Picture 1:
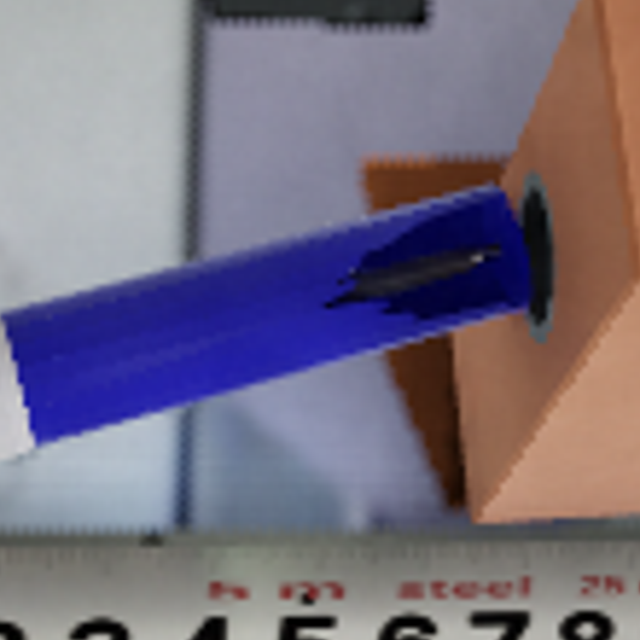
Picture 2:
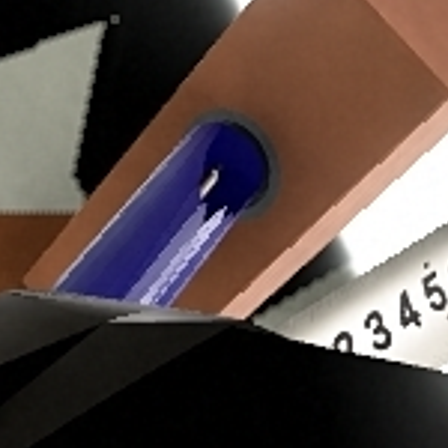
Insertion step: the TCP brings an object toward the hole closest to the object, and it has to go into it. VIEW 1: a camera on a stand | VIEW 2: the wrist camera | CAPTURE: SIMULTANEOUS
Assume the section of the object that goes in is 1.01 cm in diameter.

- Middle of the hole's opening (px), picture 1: (535, 256)
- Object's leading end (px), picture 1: (506, 247)
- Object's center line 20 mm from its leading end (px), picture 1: (258, 314)
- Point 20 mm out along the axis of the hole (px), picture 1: (279, 266)
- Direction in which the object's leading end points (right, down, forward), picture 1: [0.94, -0.24, 0.24]
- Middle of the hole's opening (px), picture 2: (228, 165)
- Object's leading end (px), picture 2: (222, 162)
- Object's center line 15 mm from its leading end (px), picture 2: (166, 230)
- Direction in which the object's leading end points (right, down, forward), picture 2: [0.53, -0.55, 0.65]
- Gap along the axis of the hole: 2.6 mm
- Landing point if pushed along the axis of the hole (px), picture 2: (235, 155)
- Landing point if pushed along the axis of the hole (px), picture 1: (539, 245)

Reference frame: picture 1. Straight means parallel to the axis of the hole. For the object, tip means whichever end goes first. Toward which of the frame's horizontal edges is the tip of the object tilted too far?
Toward the top edge

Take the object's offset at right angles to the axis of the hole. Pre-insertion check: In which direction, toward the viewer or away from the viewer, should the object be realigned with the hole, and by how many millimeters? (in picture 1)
Away from the viewer, 1.5 mm

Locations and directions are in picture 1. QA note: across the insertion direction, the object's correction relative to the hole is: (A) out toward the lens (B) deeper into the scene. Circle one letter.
B

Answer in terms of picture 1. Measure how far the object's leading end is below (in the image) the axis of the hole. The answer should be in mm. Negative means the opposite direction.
-0.8

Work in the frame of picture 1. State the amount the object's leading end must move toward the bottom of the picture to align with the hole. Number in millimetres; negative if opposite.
0.8

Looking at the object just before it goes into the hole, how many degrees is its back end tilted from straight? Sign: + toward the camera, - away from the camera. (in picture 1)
+6°

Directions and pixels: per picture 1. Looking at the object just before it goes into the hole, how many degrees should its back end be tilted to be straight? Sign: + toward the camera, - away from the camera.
-6°
